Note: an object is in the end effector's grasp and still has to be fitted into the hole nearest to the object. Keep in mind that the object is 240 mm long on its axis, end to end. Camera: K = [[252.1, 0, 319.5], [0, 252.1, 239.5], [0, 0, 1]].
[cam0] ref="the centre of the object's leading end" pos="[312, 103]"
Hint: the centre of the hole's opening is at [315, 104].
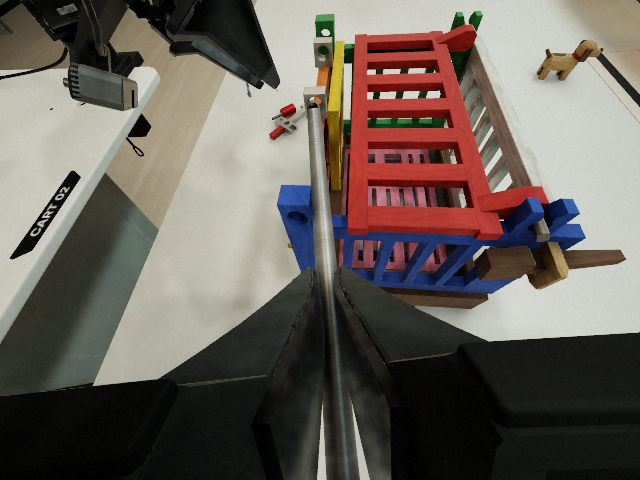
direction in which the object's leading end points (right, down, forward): [-0.06, -0.82, 0.57]
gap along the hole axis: 0.004 m
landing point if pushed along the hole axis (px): [313, 99]
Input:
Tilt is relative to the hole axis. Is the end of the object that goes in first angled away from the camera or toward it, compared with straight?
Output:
away
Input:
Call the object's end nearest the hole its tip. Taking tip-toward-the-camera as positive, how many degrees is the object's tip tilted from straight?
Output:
-7 degrees
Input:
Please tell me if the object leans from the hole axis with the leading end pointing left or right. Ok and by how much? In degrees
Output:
left, 7°
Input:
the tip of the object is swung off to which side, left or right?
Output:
left
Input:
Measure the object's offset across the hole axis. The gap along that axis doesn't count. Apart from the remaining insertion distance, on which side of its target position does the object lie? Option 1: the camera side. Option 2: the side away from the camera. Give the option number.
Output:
1
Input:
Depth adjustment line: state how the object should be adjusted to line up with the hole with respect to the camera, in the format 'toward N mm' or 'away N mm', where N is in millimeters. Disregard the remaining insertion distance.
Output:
away 3 mm
